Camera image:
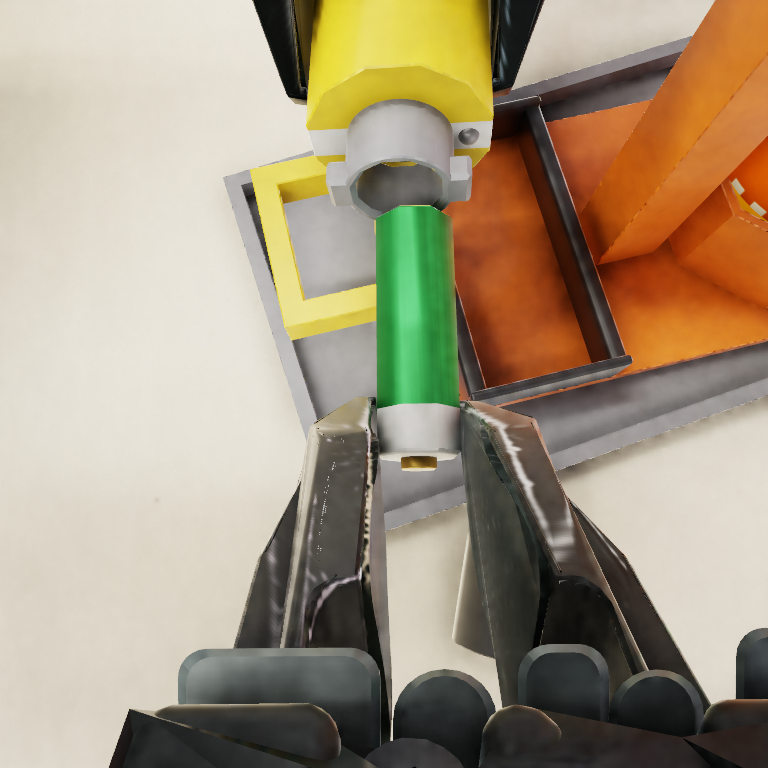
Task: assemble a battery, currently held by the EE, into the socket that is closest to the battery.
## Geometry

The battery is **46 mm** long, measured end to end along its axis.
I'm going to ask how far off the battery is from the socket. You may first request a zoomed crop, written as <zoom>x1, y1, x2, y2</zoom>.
<zoom>140, 150, 560, 570</zoom>
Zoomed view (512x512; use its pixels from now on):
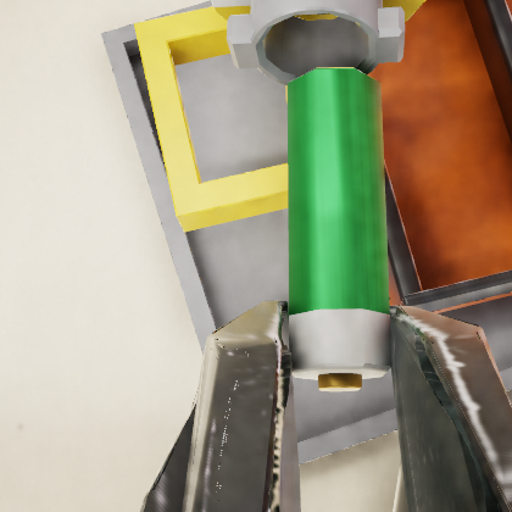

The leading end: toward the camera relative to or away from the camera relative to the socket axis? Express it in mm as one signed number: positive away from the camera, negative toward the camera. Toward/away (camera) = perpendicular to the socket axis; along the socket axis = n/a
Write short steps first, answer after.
Leading end at (333, 88), socket at (315, 53)
Gap along the axis ≈ 3.0 mm
Pushed straight in, it lands at (333, 71)
Its miss has a component of 18.4 px away from the camera
Scale that way ≈ 3.94 px/mm
Offset = 18.4 / 3.94 = 4.7 mm
=> +4.7

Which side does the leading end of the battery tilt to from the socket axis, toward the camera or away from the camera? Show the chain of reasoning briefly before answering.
Leading end at (333, 88)
30 mm back along its center line: (337, 278)
If it were straight, that would be at (332, 272)
The difference has a component of 5.8 px away from the camera
At about 2.29 px/mm, that's 5.8 / 2.29 = 2.5 mm
Its back end leans asin(2.5 / 30) = 5° that way, so its leading end points toward the camera
=> Toward

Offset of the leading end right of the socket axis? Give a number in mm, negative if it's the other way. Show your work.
Leading end at (333, 88), socket at (315, 53)
Gap along the axis ≈ 3.0 mm
Pushed straight in, it lands at (333, 71)
Its miss has a component of 17.4 px right
Scale that way ≈ 6.6 px/mm
Offset = 17.4 / 6.6 = 2.6 mm
=> +2.6

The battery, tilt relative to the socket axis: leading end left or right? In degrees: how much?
1 degree left

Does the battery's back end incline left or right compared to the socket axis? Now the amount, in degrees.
1 degree right

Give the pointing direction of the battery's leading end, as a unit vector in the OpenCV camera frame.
[-0.01, -0.97, 0.23]

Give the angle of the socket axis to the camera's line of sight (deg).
54

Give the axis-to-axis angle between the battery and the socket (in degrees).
5
